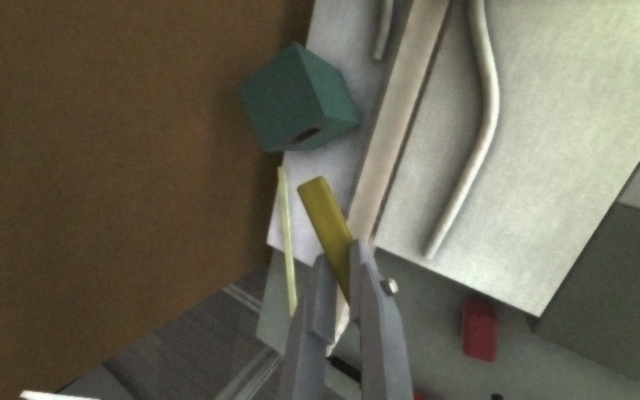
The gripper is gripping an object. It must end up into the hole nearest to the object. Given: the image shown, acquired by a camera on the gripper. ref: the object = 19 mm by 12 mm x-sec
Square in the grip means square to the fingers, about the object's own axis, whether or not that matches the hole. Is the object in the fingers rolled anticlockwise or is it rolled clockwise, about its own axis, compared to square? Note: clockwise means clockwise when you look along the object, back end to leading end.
Clockwise
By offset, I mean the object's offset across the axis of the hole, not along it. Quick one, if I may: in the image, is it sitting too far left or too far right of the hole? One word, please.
left
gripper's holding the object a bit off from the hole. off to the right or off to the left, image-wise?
to the left
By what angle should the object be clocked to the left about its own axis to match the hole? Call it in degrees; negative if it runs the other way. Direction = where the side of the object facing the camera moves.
20
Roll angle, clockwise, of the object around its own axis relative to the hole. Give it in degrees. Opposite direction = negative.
20
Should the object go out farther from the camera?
Yes
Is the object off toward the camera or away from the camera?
toward the camera
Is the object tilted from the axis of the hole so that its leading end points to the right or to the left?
Left
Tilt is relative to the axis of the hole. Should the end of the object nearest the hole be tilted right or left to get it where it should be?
right
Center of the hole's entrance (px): [303, 136]
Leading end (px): [310, 181]
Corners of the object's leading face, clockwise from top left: [295, 186], [321, 174], [324, 176], [299, 187]
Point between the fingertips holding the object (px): [343, 253]
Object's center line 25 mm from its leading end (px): [326, 217]
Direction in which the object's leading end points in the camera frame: [-0.41, -0.91, 0.07]
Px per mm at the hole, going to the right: 1.5
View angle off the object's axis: 81°
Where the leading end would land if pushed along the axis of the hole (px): [292, 136]
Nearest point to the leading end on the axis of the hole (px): [320, 178]
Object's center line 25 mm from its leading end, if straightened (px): [324, 217]
